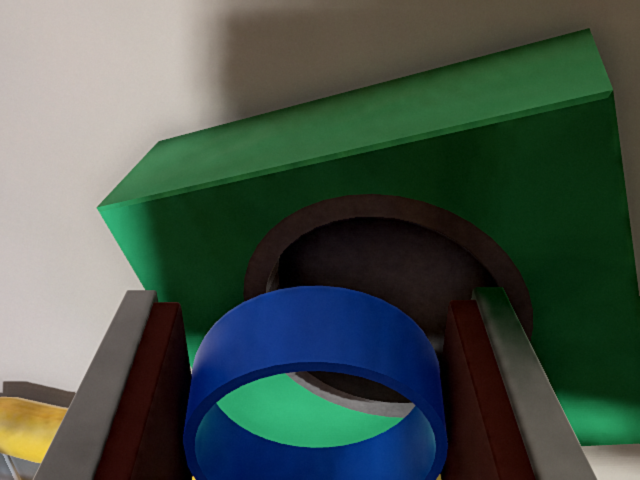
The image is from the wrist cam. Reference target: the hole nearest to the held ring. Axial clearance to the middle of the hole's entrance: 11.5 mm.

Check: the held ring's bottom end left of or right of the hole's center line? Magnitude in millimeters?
6.8 mm left
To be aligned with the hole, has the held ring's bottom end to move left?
no
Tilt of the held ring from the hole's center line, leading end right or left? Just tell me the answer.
left
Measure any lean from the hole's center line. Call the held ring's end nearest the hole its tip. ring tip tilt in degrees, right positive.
-12
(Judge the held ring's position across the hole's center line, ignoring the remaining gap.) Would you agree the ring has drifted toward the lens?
No
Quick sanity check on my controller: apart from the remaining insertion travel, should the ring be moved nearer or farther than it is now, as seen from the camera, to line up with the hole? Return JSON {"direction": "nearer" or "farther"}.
{"direction": "nearer"}
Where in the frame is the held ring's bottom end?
(316, 378)
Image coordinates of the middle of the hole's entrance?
(381, 319)
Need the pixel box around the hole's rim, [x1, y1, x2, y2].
[265, 217, 506, 403]
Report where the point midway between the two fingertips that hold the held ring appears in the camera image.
(316, 370)
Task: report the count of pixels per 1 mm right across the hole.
6.9
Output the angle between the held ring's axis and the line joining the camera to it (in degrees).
48
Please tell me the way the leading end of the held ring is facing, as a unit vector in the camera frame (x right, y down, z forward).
[0.01, -0.58, 0.81]
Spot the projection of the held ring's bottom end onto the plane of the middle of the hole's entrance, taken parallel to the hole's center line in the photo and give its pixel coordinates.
(333, 322)
